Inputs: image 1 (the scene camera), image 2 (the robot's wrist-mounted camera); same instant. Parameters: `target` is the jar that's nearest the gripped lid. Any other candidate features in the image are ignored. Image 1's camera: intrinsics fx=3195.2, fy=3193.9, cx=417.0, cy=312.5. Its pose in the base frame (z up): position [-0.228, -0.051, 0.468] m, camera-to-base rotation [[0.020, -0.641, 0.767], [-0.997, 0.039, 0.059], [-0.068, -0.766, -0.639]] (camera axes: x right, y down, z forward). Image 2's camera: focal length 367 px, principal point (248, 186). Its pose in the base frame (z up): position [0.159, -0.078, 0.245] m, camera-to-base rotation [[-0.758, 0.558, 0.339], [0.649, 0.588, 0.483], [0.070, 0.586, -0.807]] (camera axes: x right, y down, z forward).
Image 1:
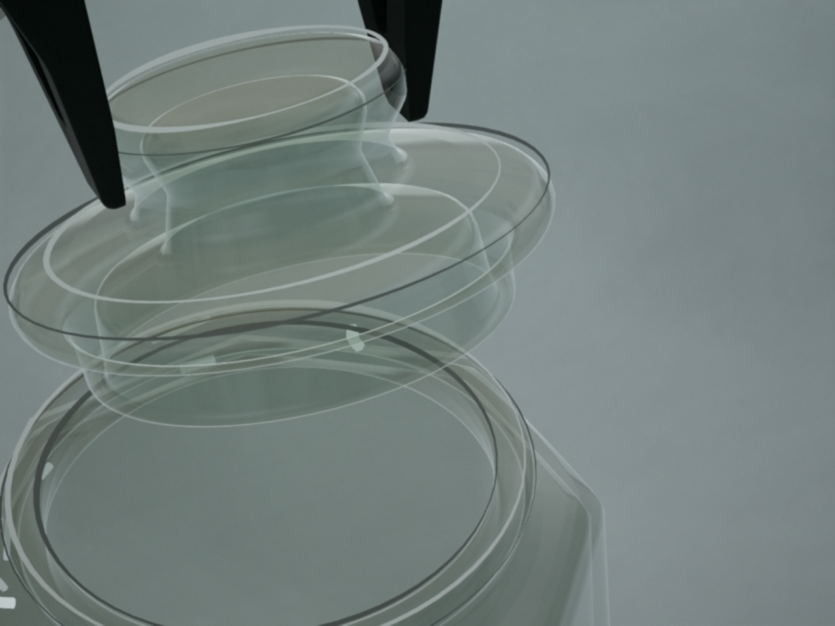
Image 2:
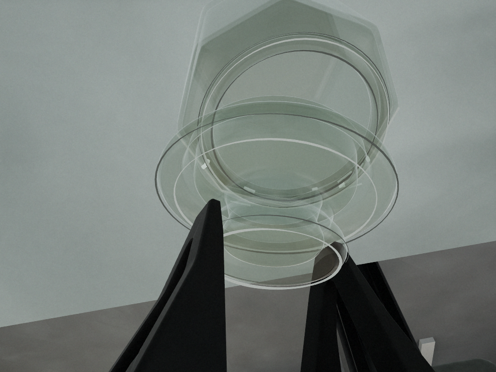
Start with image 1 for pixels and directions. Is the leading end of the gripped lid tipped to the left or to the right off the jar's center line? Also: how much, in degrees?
right, 5.8 degrees
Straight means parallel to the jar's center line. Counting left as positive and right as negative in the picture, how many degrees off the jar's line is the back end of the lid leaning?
5.8°
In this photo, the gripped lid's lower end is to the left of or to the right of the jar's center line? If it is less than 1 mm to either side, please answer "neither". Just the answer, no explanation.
right
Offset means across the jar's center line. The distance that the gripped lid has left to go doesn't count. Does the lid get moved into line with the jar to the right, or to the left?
left
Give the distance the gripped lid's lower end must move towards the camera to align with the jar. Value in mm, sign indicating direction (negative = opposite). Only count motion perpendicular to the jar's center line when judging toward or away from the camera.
9.0
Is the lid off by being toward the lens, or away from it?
Away from the lens, 9.0 mm.
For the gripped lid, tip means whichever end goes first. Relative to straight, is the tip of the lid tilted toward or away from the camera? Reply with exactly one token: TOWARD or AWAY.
TOWARD
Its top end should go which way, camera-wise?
Toward the camera.
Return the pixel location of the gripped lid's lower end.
(302, 336)
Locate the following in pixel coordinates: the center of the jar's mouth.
(268, 470)
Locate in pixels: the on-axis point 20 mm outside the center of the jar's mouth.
(257, 385)
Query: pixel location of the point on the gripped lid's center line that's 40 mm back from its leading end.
(252, 123)
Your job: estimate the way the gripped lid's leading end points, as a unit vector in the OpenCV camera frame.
[0.20, 0.91, 0.35]
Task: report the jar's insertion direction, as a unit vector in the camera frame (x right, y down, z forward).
[0.07, 0.77, 0.64]
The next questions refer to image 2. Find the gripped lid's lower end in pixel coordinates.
(275, 161)
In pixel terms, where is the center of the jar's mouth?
(294, 135)
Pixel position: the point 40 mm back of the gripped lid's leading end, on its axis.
(271, 242)
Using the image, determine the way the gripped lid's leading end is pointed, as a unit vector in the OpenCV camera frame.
[0.08, -0.81, 0.58]
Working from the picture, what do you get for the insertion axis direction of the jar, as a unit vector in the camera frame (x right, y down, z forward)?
[-0.07, -0.59, 0.81]
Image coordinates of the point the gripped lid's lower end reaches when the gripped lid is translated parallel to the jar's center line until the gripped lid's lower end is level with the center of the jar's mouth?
(269, 137)
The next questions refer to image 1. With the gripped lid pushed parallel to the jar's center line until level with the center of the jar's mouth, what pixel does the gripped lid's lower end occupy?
(313, 430)
